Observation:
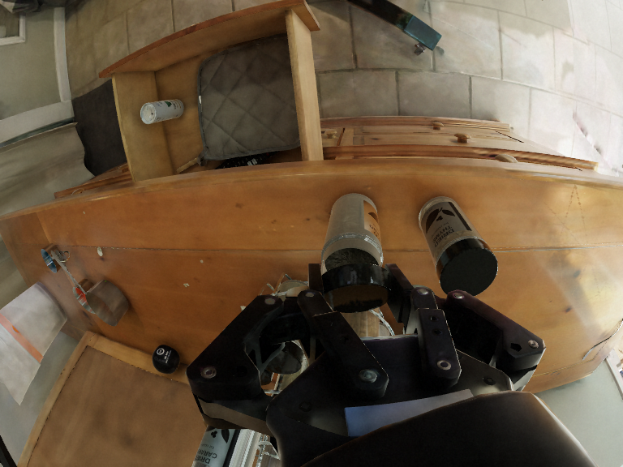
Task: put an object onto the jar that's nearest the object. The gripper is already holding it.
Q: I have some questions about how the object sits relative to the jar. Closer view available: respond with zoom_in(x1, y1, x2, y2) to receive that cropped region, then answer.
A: zoom_in(290, 200, 420, 330)
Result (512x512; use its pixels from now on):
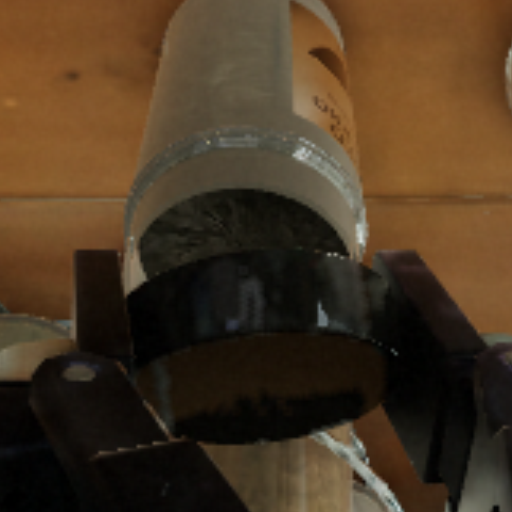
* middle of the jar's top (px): (241, 283)
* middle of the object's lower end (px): (253, 320)
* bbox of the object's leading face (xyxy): [112, 247, 392, 378]
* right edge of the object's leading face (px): (392, 309)
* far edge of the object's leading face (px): (241, 378)
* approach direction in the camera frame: [0.16, -0.50, 0.85]
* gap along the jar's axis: 1.24 cm
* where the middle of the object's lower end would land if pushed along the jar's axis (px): (255, 271)

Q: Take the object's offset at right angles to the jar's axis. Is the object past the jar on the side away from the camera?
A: No

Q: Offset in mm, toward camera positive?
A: 2.6 mm

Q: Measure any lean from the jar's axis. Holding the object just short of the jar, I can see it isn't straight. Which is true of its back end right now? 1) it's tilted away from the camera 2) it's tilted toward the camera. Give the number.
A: 1

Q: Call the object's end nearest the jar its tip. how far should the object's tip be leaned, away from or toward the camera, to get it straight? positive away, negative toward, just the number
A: +23°

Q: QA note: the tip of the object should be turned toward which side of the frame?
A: Right

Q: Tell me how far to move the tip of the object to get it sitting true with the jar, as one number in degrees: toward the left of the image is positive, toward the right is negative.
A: -8°
